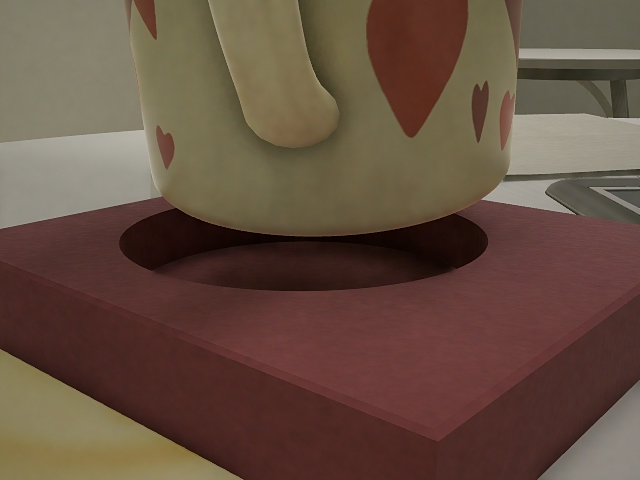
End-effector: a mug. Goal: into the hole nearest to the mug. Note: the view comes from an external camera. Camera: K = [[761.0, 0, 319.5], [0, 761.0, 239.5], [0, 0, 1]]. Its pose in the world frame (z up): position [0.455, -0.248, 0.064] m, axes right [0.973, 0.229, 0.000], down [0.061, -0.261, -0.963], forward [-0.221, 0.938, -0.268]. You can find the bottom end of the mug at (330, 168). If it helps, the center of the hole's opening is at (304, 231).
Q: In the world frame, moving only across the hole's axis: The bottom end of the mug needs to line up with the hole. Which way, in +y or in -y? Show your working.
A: Move right ≈ -6.0 mm, along [0.97, 0.23, 0.00]
Move away from the camera ≈ -6.8 mm, along [-0.23, 0.97, 0.00]
y: -6.0 × 0.23 + -6.8 × 0.97 = -8.0 mm
Answer: -y

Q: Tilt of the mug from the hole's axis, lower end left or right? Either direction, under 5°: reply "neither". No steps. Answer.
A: neither

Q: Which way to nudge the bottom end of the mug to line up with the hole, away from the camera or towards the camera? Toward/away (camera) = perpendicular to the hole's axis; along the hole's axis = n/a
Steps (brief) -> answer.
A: Lower end at (330, 168), hole at (304, 231)
Gap along the axis ≈ 13.2 mm
Pushed straight in, it lands at (330, 223)
Its miss has a component of 7.4 px away from the camera
Scale that way ≈ 1.1 px/mm
Offset = 7.4 / 1.1 = 6.7 mm
Answer: Towards

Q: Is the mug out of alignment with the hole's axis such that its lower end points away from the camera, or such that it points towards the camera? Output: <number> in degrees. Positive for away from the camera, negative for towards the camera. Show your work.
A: If it were straight, the mug would be seen about 80° from end-on
It's seen about 70° from end-on
Its upper end leans 80 - 70 = 10° towards the camera, so its lower end points away from the camera
Answer: 10

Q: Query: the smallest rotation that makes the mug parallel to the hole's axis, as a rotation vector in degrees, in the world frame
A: [-10, 0, 0]

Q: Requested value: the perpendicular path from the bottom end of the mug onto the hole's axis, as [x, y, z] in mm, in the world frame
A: [-4.2, -8.0, 0.0]

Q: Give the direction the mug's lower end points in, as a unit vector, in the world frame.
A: [0.01, 0.18, -0.98]

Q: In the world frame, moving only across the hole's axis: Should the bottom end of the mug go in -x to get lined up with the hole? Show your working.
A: Move right ≈ -6.0 mm, along [0.97, 0.23, 0.00]
Move away from the camera ≈ -6.8 mm, along [-0.23, 0.97, 0.00]
x: -6.0 × 0.97 + -6.8 × -0.23 = -4.3 mm
Answer: Yes
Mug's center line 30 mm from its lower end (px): (324, 35)
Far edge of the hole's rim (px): (306, 193)
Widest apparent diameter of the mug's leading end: 347 px
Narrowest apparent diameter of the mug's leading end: 121 px
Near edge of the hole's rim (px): (300, 291)
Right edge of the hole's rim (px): (484, 231)
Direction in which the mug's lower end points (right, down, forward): [0.05, 0.90, 0.43]
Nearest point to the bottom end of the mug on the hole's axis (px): (304, 173)
